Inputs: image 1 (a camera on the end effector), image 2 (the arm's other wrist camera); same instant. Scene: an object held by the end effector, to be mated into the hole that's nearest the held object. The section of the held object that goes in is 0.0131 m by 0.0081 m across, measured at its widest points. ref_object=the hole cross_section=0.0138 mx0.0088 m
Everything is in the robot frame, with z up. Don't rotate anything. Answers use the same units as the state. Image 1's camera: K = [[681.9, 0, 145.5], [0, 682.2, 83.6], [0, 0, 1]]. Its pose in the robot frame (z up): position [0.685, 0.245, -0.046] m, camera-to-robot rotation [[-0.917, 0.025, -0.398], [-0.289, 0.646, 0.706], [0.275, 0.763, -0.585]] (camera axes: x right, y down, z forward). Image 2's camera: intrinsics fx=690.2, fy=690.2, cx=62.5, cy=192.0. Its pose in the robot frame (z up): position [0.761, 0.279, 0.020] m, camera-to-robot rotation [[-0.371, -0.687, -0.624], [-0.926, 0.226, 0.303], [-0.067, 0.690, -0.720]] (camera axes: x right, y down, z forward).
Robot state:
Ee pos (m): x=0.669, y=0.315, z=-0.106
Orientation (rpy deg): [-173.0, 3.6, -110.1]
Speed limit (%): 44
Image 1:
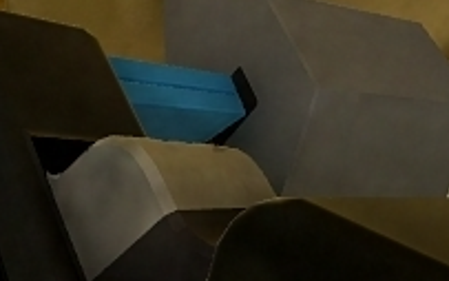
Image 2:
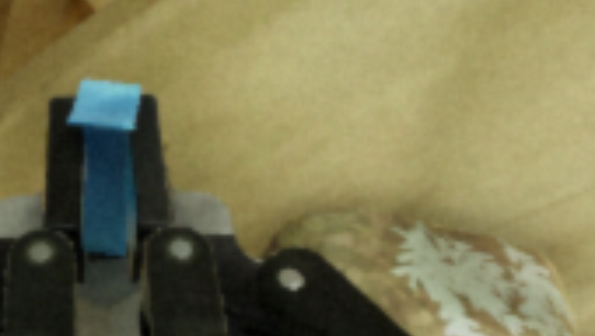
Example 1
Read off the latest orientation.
[-173.0, 3.6, -110.1]

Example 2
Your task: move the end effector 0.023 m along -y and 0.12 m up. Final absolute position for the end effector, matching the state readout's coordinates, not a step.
x=0.669, y=0.292, z=0.014
